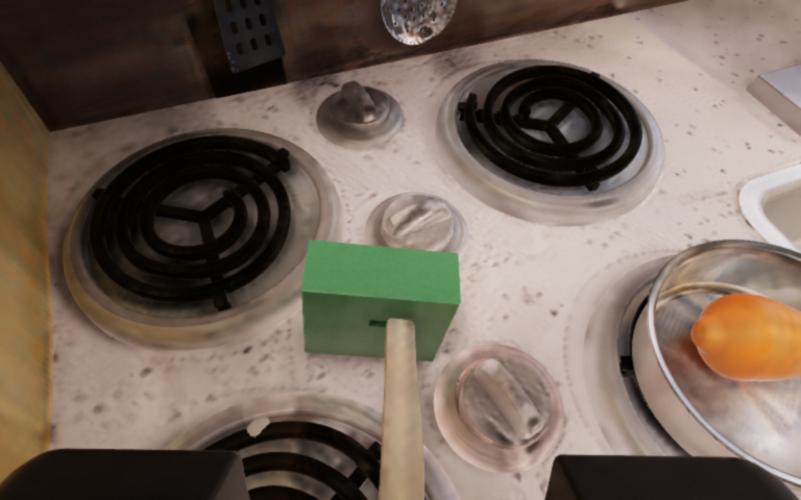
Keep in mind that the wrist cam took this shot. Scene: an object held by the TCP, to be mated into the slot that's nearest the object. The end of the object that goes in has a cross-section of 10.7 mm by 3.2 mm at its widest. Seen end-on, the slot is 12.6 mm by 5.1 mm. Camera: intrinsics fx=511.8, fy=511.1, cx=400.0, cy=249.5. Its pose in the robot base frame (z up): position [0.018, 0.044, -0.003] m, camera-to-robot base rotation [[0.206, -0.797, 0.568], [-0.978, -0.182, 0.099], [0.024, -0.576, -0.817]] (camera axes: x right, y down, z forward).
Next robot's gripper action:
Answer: Tilt the object's tail end 7.7° away from the camera, pivoting on its leading end. Move the object 6 mm left and 7 mm away from the camera. Then guide it straight in.
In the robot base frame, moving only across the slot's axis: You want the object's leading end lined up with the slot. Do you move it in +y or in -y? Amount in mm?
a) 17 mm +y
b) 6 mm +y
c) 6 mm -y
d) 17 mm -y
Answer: b
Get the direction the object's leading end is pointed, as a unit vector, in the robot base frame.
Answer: [0.97, 0.19, -0.13]
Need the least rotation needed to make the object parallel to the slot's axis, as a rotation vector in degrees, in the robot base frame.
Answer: [1, -8, 0]
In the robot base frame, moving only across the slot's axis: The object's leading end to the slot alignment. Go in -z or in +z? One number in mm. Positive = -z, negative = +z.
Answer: 7
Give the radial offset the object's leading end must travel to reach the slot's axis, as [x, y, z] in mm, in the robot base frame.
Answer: [-1.0, 5.5, -6.9]
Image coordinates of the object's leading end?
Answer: [400, 321]
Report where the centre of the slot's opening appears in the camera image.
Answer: [385, 324]
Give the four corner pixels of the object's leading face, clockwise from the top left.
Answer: [387, 317], [414, 320], [412, 325], [386, 322]
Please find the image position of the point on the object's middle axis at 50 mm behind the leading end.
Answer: [398, 455]
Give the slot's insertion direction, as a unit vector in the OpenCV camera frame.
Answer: [0.02, -0.82, 0.58]
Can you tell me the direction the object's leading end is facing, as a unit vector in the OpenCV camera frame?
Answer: [0.01, -0.73, 0.68]
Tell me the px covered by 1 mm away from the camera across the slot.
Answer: 1.2
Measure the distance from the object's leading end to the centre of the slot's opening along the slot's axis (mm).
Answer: 2 mm
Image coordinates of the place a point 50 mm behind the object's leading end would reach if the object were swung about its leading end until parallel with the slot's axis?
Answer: [397, 462]
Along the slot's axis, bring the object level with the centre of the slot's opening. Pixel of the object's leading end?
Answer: [400, 316]
